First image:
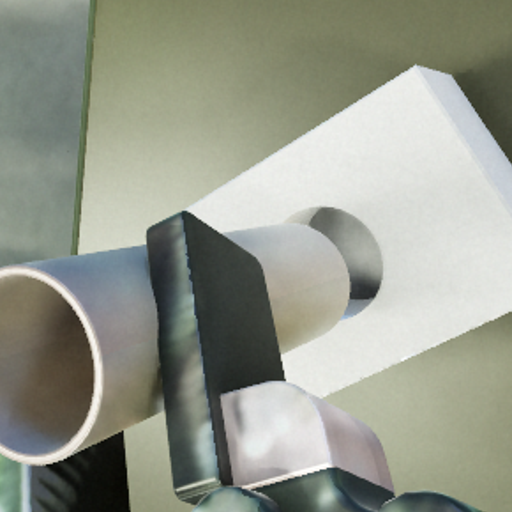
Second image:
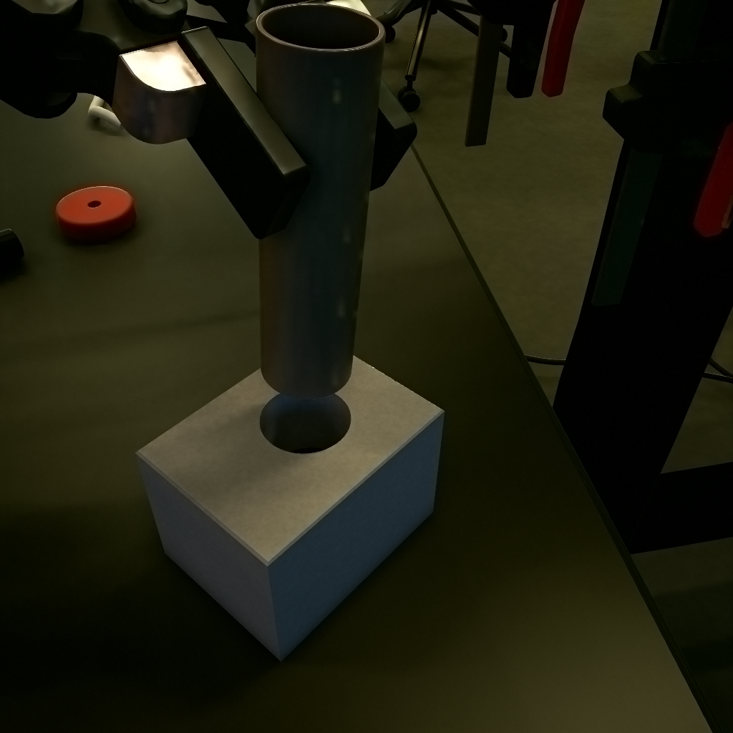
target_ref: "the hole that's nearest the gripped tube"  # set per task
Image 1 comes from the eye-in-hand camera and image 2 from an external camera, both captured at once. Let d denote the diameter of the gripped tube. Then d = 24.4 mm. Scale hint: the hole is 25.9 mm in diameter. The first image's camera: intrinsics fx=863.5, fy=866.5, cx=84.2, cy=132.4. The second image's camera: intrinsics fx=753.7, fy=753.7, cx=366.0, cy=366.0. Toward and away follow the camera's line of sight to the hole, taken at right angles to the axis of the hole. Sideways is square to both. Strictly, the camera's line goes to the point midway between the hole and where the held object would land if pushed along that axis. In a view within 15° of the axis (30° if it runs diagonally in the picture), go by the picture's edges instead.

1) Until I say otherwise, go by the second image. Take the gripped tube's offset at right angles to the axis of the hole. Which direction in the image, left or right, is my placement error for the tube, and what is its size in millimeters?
Right, 1.2 mm

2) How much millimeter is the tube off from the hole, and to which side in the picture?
1.2 mm to the right

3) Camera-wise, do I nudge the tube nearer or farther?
nearer

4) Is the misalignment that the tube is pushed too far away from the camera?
Yes

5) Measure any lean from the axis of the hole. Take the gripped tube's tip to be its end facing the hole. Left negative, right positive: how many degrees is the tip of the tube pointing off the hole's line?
-4°

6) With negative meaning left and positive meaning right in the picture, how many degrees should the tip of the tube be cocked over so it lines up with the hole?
4°

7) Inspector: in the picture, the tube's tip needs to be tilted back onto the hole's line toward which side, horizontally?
Right
